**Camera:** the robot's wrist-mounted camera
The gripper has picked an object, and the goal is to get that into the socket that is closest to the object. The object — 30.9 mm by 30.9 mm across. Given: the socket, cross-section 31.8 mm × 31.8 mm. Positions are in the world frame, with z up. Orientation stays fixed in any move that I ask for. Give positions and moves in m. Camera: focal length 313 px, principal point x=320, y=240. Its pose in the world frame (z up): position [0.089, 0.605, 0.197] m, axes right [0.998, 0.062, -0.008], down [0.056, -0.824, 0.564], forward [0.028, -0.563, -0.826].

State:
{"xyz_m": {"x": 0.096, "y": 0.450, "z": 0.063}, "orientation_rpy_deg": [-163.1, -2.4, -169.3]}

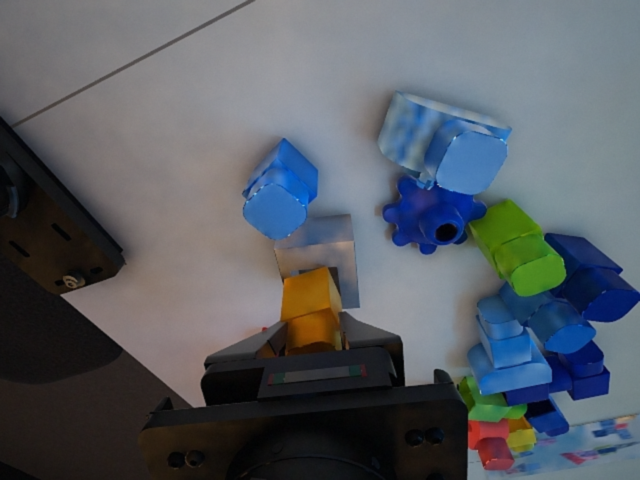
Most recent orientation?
[-163.1, -2.4, -169.3]
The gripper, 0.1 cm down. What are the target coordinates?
{"x": 0.096, "y": 0.450, "z": 0.062}
